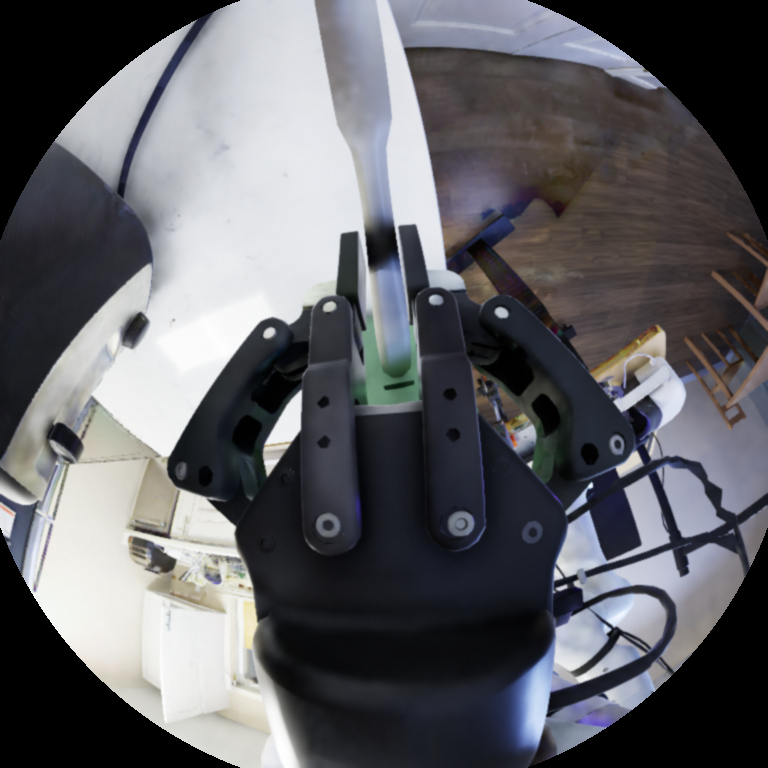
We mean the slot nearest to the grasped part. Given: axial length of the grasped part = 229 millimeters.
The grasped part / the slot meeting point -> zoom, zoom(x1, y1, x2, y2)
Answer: zoom(340, 310, 460, 430)
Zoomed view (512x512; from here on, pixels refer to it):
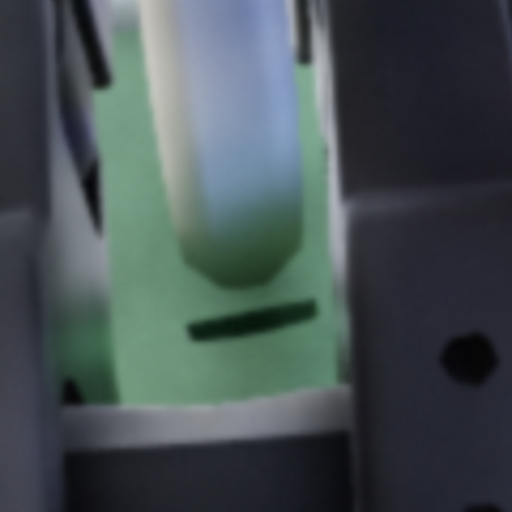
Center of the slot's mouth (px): (251, 323)
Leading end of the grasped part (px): (245, 282)
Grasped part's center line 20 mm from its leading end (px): (232, 174)
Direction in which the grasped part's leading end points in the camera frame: [0.11, 0.66, 0.74]
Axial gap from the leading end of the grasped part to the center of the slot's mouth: 2.3 mm
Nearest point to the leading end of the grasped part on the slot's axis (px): (248, 312)
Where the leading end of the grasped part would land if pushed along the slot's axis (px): (247, 293)
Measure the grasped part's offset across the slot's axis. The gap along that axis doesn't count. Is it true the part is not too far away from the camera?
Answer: No
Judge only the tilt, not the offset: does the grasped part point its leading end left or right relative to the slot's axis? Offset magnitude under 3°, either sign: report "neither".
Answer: Left
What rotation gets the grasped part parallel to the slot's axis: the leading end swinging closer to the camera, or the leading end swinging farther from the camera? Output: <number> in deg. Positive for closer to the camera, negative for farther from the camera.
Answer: 1
